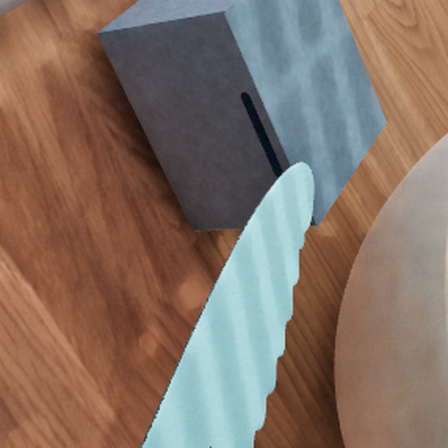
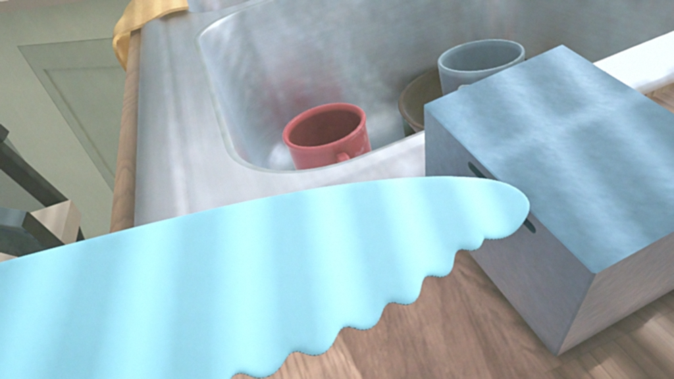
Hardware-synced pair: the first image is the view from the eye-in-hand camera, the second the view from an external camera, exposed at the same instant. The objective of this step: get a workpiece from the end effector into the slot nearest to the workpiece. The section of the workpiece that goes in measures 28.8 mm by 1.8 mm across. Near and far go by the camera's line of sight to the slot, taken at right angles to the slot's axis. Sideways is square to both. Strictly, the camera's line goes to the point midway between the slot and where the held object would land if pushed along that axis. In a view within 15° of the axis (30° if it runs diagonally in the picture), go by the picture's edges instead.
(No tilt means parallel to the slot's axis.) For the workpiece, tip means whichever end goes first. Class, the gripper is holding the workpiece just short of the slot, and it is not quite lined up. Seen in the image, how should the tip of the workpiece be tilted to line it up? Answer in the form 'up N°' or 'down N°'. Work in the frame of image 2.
up 10.4°
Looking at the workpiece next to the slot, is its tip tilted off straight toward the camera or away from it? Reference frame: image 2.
Its tip is tilted off away from the camera.
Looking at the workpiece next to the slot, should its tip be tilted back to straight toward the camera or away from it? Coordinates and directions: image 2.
Its tip should be tilted back toward the camera.
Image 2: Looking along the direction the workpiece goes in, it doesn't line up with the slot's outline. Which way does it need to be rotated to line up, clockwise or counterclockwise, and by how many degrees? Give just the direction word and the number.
counterclockwise 5.9
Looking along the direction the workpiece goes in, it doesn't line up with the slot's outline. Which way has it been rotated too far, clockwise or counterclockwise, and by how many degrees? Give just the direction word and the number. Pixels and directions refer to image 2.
clockwise 5.9
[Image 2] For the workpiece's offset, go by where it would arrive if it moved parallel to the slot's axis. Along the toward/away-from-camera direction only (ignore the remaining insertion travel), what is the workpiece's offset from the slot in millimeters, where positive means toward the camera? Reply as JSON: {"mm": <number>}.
{"mm": 18.0}
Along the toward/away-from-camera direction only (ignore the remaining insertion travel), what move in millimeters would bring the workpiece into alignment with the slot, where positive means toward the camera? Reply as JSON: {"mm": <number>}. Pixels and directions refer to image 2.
{"mm": -18.0}
